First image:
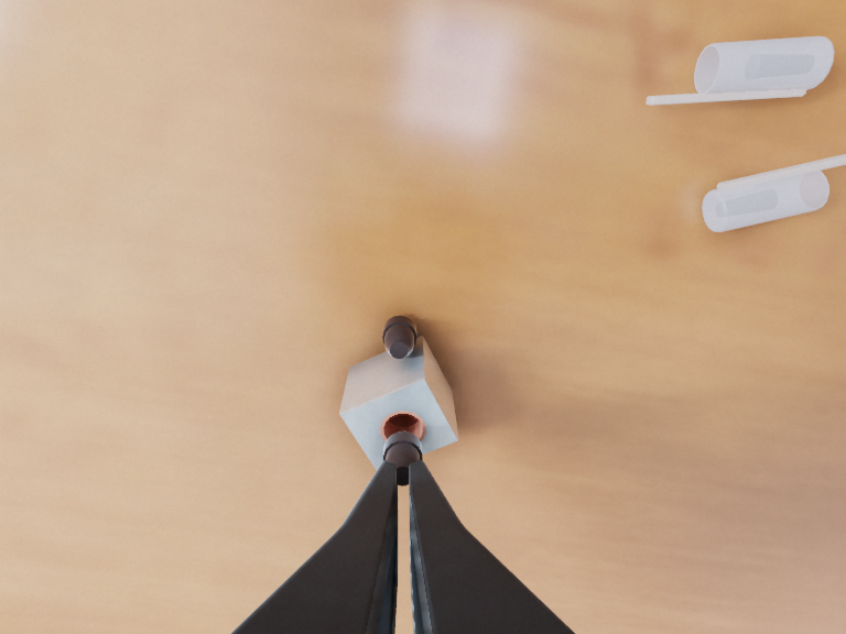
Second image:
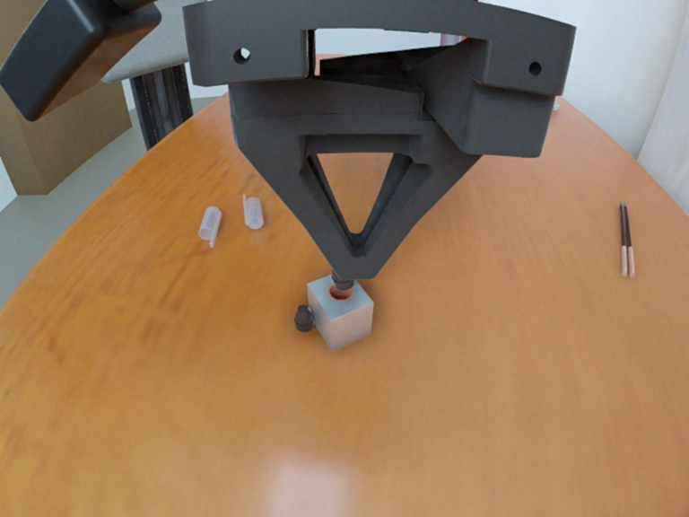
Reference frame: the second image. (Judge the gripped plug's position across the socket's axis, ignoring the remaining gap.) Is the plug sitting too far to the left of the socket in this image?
No
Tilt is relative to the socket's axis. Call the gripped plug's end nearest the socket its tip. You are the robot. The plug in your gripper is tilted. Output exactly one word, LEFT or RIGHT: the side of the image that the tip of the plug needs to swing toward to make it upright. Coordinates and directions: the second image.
LEFT
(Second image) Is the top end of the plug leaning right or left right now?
Left
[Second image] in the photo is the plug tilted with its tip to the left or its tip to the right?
right
